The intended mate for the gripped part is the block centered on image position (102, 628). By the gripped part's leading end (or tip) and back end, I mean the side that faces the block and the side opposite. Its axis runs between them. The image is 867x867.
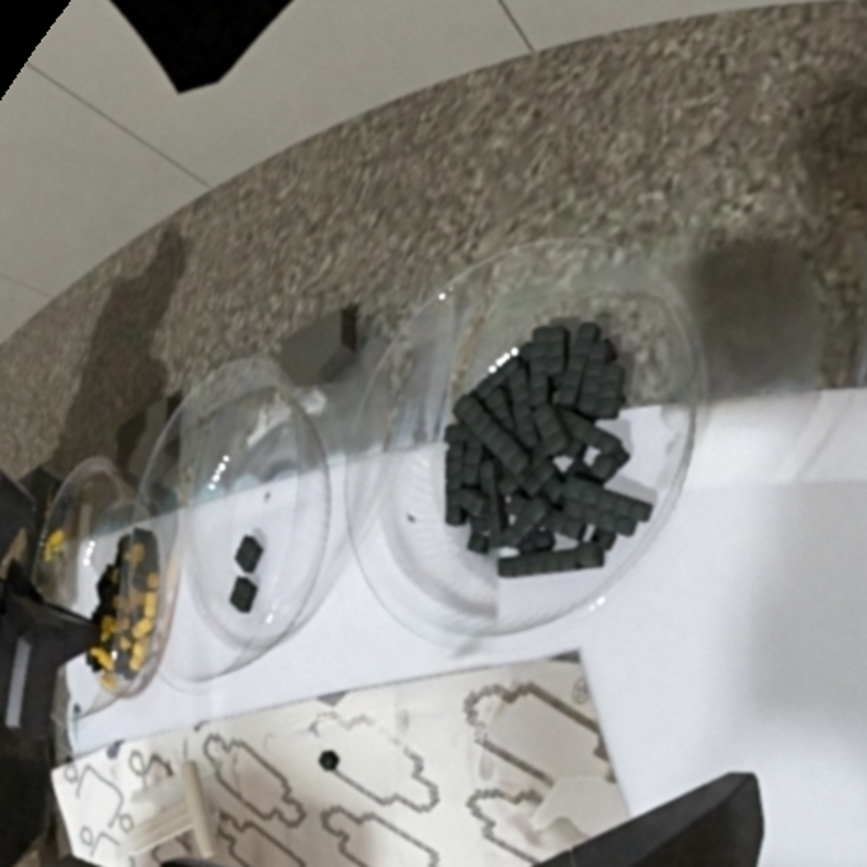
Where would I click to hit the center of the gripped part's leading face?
(99, 630)

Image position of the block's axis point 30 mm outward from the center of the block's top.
(68, 626)

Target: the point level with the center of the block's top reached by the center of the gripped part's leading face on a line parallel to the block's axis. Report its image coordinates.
(105, 630)

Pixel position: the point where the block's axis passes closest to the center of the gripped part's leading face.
(97, 628)

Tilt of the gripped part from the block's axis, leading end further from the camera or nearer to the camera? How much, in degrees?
1° nearer

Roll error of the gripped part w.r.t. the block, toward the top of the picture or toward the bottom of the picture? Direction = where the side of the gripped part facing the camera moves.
Up

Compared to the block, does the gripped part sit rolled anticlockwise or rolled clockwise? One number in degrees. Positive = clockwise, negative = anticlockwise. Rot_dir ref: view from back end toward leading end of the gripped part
-20

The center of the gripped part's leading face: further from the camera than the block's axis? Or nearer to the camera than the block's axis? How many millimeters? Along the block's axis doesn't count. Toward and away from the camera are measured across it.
Hard to tell from this view: probably between 14 mm nearer and 0 mm. I'd look again from closer, or from another side.
